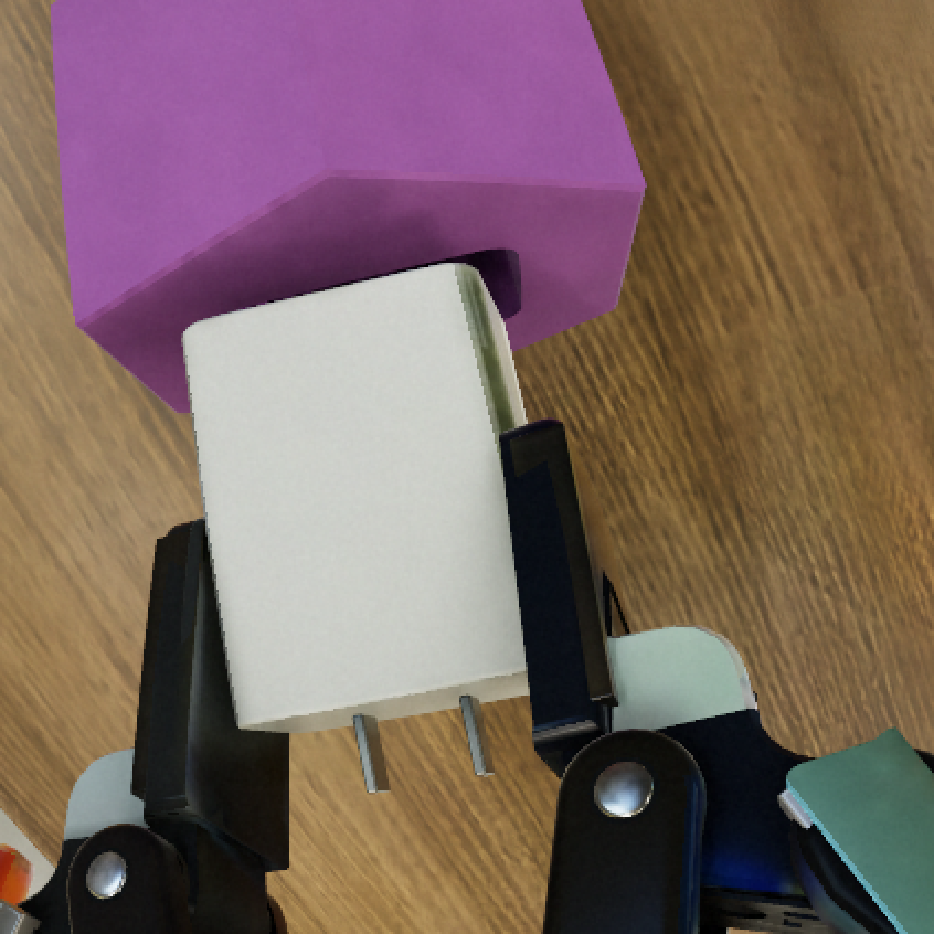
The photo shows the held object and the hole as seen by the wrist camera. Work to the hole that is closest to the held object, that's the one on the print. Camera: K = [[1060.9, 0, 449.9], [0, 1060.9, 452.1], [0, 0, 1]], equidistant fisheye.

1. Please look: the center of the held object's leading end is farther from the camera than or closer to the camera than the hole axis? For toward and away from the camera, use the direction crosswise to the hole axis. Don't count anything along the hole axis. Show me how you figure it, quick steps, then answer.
Leading end at [347, 326], hole at [378, 315]
Gap along the axis ≈ 7.7 mm
Pushed straight in, it lands at [336, 272]
Its miss has a component of 50.4 px closer to the camera
Scale that way ≈ 2.83 px/mm
Offset = 50.4 / 2.83 = 17.8 mm
Answer: closer

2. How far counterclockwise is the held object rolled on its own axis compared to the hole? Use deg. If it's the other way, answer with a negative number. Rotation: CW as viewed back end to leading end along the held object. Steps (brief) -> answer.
Across its leading end, its midline runs from [209, 364] to [493, 288]
Matched to the hole, that would run from [204, 358] to [494, 296]
So it's rolled about 6° counterclockwise
Answer: 6

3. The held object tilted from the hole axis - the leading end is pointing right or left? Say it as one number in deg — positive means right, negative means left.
2

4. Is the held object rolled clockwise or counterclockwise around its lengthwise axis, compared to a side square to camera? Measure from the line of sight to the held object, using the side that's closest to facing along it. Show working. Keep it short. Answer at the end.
Across its leading end, its midline runs from [209, 364] to [493, 288]
Square to the camera, that would run from [201, 352] to [494, 302]
So it's rolled about 12° counterclockwise
Answer: counterclockwise

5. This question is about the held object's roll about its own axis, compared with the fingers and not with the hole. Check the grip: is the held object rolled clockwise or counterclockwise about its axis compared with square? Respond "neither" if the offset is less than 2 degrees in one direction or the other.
clockwise

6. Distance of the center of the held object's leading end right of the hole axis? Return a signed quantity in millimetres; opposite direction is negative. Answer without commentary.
-4.3

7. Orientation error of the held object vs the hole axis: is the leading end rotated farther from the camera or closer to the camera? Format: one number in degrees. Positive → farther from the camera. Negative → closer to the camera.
6

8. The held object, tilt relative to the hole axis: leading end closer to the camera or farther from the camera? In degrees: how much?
6 degrees farther
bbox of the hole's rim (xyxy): [209, 240, 522, 379]
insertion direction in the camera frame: [-0.22, -0.95, 0.23]
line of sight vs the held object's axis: 63 degrees
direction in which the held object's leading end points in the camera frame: [-0.18, -0.92, 0.33]
